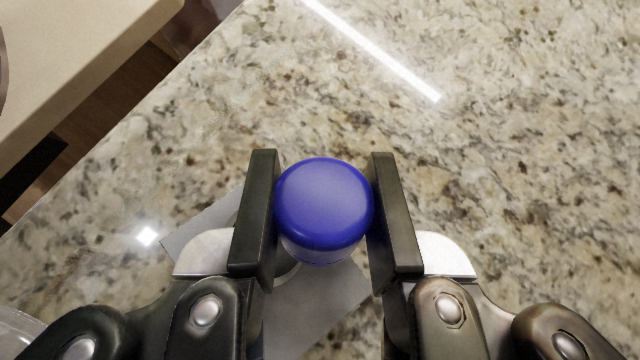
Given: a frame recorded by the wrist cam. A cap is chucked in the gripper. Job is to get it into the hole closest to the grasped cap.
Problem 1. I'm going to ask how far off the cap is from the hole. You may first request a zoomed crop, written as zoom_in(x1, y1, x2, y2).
zoom_in(170, 70, 460, 360)
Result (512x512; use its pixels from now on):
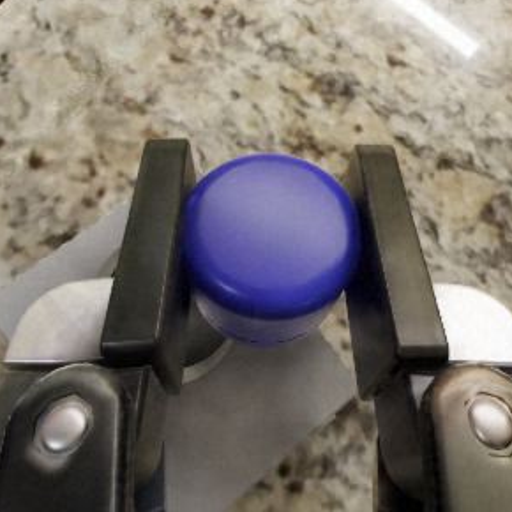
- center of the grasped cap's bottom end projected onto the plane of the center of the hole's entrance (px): [261, 270]
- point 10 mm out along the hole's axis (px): [159, 312]
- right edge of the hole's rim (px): [241, 305]
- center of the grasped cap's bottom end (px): [265, 271]
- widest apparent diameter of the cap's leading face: 147 px
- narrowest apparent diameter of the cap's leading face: 139 px
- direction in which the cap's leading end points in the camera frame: [-0.05, 0.54, 0.84]
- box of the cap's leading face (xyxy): [190, 208, 338, 347]
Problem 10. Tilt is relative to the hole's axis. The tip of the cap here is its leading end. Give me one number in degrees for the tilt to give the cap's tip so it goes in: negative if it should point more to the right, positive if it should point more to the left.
+3°
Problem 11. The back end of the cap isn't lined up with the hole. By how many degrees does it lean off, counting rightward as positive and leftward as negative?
-3°
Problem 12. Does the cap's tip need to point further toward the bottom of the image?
No
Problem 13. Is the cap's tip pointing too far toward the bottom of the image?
Yes
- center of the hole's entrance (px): [166, 306]
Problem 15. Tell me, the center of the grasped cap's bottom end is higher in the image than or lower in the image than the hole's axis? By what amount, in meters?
higher, 0.008 m
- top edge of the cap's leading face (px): [263, 208]
